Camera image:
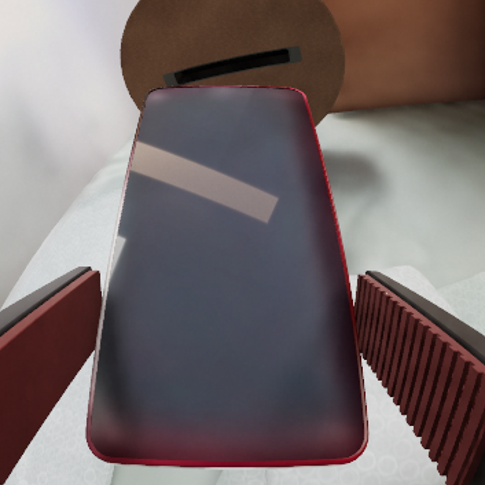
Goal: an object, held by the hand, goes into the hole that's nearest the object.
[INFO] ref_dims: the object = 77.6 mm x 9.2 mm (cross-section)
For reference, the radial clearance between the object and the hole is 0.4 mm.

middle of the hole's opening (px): (230, 65)

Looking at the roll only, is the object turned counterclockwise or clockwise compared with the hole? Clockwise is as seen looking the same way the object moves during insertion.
clockwise

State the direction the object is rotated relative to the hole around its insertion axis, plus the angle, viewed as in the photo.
clockwise, 16°
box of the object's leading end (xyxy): [154, 86, 296, 101]
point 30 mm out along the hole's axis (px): (227, 80)

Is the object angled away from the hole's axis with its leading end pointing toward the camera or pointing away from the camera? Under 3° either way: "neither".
toward

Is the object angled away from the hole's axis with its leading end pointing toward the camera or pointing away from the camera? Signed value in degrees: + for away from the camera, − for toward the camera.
-7
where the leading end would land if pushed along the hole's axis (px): (234, 51)

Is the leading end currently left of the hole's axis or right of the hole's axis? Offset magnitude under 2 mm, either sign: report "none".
none
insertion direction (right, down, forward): [0.11, -0.85, 0.52]

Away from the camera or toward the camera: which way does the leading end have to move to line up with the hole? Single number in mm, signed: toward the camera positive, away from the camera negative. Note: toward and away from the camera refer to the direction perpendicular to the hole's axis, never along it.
-11.3

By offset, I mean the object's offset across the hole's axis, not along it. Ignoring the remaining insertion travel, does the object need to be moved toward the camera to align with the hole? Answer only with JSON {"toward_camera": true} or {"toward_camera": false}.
{"toward_camera": false}
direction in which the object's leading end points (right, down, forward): [0.02, -0.92, 0.39]

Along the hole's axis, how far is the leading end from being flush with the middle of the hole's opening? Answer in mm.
Hard to tell from this far: roughly 67 to 97 mm. A closer look would settle it.
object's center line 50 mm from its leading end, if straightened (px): (215, 138)
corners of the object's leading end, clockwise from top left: (154, 86), (296, 87), (294, 101), (156, 101)
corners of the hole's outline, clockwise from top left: (173, 73), (287, 48), (290, 62), (178, 85)
